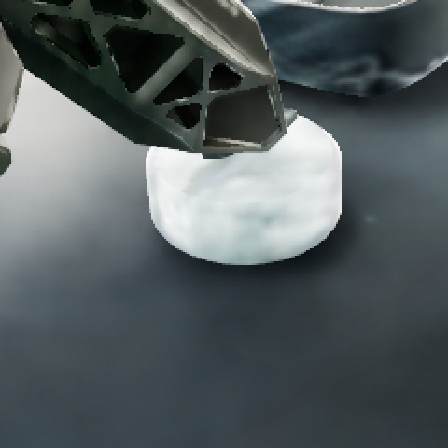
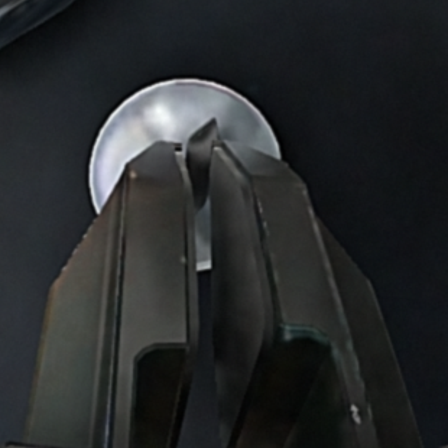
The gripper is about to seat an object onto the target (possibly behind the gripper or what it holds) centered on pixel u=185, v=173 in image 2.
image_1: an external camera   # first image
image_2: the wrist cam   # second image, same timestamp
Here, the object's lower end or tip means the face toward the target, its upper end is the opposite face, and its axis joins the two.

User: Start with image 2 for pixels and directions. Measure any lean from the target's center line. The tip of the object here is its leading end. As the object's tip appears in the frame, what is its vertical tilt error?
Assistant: Tip tilted up

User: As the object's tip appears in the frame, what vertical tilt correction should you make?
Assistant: Tip tilted down

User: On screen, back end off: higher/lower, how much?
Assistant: Lower, 20°

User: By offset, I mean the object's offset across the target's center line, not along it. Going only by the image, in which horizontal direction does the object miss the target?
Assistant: Rightward

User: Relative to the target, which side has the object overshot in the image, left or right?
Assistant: Right

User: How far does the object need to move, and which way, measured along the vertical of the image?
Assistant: 0.6 mm toward the bottom

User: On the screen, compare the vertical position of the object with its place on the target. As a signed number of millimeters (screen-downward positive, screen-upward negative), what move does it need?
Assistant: +0.6 mm

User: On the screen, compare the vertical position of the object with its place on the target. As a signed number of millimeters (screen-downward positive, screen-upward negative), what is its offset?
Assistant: -0.6 mm

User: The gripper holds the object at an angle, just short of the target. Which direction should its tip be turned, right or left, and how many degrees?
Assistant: Right, 5 degrees

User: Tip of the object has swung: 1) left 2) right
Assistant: 1

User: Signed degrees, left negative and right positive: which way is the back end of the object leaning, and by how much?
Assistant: +5°
